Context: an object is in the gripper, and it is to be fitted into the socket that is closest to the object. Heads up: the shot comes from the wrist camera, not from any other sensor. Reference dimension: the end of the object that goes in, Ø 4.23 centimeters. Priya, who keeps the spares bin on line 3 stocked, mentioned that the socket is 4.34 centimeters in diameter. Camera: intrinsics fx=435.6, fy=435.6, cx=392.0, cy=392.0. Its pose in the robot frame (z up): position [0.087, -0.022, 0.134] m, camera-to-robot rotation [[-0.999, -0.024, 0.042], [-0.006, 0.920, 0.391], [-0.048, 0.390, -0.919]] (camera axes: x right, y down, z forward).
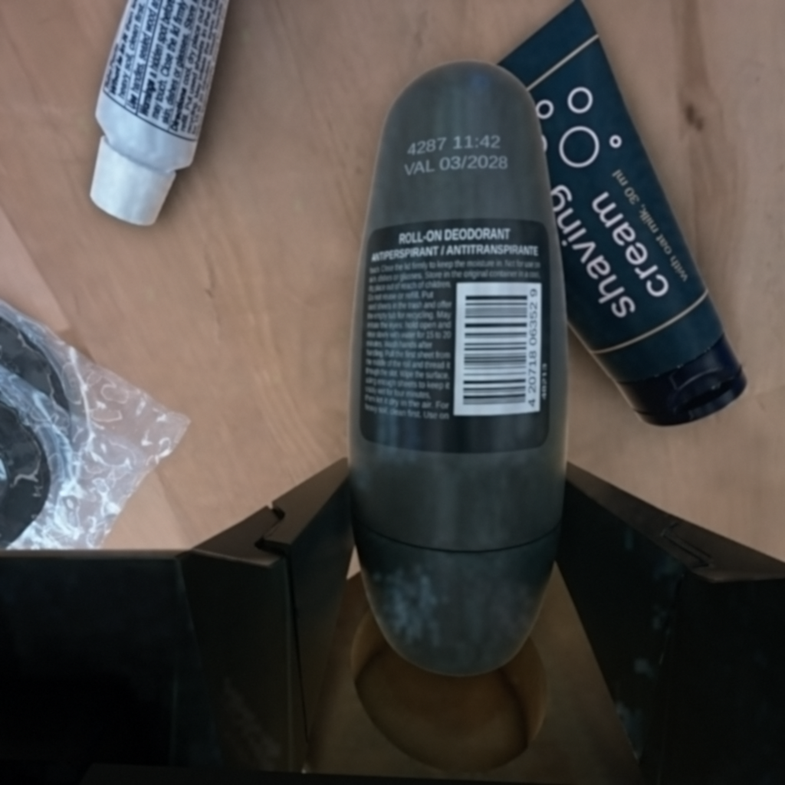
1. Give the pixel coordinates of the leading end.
[451, 625]

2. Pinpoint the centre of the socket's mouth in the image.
[447, 657]

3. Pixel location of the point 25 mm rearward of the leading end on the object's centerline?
[452, 521]

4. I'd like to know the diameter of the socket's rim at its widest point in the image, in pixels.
210 px

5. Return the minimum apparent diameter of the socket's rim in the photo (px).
175 px

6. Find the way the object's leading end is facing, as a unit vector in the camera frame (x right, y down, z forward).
[0.01, 0.99, 0.16]

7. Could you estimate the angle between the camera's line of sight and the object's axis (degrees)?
52.7°

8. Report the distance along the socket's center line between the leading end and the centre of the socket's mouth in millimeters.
6.3 mm

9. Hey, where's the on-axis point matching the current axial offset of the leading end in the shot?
[451, 638]

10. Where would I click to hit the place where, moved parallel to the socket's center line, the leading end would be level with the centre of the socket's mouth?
[447, 644]

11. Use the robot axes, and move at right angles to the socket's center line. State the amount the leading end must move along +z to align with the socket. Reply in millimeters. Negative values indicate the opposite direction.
3.3

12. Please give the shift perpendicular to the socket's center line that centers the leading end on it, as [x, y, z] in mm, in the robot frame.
[0.2, 0.0, 3.3]

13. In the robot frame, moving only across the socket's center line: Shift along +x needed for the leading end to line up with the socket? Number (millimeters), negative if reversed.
0.2

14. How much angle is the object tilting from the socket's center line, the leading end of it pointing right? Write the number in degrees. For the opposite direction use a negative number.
8.7

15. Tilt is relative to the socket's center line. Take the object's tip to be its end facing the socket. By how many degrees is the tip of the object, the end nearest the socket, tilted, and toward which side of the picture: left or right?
8.7° to the right

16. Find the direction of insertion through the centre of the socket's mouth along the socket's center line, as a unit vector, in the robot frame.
[0.07, 1.00, 0.00]

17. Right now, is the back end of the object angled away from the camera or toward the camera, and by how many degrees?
Away from the camera, 11.9 degrees

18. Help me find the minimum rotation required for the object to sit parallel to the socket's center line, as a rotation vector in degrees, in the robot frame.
[-14, 1, -6]

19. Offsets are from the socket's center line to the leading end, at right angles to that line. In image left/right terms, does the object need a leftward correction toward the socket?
No

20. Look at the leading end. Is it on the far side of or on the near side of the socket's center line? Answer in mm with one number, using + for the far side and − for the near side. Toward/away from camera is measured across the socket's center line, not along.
3.3

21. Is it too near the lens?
No
